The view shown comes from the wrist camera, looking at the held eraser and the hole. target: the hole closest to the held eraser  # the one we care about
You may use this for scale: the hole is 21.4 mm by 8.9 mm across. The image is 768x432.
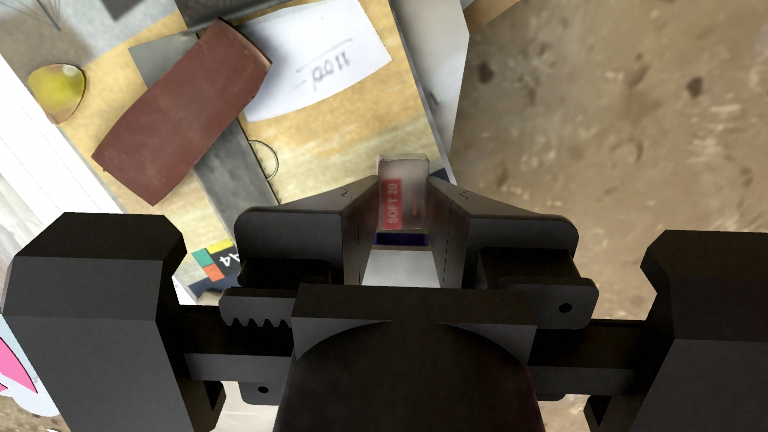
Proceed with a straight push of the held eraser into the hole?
No. Tilt the held eraser's rear end 5 degrees towards the camera, pivoting on its leading end. Twist it 7 degrees clockwise, as seen from its rear end. Then slide it straight in.
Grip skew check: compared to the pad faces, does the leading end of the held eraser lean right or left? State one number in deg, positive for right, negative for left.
0
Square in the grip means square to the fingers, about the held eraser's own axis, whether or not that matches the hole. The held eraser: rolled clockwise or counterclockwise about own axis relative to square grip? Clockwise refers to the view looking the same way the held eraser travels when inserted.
counterclockwise
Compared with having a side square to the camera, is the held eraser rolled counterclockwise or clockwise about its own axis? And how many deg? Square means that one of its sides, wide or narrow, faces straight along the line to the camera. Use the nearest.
counterclockwise, 8 degrees
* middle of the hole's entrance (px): [400, 239]
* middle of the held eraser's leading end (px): [400, 226]
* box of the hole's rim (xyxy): [375, 233, 425, 245]
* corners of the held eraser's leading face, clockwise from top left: [376, 222], [422, 221], [425, 229], [378, 231]
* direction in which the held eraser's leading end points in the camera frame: [-0.02, 0.90, 0.44]
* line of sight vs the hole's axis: 56 degrees
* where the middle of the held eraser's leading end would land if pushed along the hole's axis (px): [400, 239]
